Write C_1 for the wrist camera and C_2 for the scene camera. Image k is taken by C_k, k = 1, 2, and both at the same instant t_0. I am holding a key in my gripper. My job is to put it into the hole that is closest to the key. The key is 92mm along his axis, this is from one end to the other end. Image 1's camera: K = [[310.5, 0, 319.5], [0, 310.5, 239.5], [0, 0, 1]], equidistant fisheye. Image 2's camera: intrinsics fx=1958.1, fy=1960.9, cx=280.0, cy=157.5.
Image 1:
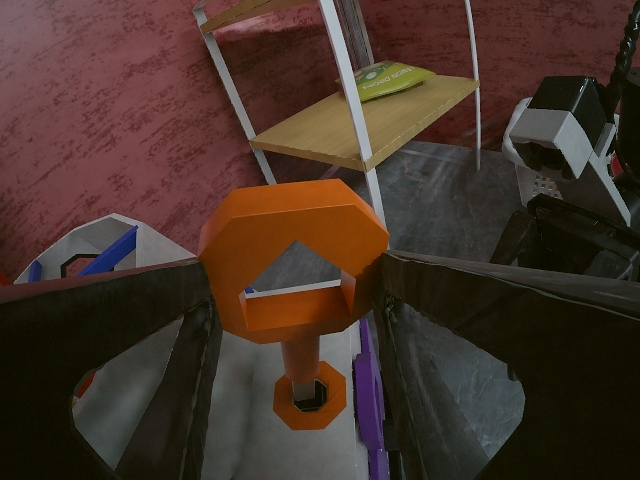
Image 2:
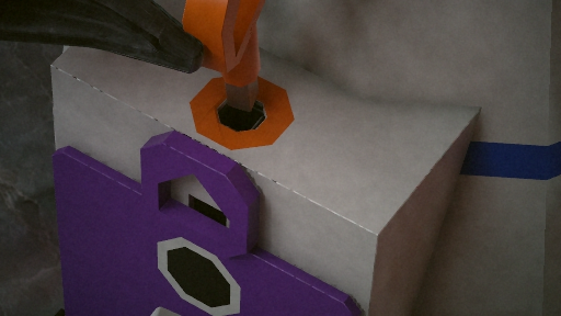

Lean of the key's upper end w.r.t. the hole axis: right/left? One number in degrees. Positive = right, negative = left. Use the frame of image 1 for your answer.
15
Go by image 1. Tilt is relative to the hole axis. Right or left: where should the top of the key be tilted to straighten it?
left
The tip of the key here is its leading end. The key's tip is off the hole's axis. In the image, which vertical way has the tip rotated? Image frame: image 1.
Down
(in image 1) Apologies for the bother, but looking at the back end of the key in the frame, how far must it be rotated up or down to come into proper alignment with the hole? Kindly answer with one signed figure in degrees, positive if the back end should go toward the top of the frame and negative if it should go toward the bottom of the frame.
-5°
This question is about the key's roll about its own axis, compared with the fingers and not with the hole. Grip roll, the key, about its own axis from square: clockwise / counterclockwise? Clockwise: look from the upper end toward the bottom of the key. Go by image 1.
Counterclockwise
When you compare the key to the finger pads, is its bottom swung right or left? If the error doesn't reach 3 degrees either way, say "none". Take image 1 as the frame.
none
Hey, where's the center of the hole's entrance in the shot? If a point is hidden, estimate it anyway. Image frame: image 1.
[308, 394]
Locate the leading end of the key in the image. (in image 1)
[303, 393]
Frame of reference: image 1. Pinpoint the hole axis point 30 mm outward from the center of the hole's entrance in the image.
[284, 366]
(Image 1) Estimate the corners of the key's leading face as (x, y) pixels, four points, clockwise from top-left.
[294, 388], [310, 385], [313, 399], [297, 402]
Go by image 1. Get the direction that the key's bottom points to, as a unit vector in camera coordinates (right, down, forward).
[-0.01, 0.80, 0.60]
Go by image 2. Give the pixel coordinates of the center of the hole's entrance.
[241, 111]
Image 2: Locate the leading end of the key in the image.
[243, 102]
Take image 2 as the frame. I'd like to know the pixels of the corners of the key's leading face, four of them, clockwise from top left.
[237, 90], [257, 96], [250, 114], [230, 108]
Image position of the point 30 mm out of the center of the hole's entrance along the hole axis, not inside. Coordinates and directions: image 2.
[244, 45]
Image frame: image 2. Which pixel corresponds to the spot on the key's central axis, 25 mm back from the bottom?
[239, 64]
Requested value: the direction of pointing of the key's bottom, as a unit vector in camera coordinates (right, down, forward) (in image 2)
[0.04, 0.44, 0.90]
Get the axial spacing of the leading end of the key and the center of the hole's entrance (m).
0.0024
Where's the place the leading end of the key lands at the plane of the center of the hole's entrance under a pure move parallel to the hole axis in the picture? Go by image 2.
[243, 107]
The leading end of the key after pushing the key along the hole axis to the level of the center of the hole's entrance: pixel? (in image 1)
[305, 395]
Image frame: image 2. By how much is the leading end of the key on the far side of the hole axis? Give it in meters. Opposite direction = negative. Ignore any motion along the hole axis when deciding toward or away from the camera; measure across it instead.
0.0015
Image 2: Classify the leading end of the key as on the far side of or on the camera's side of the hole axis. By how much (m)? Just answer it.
0.0015 m to the far side
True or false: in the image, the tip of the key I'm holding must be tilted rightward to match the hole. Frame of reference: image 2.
False
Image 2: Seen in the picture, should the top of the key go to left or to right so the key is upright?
right
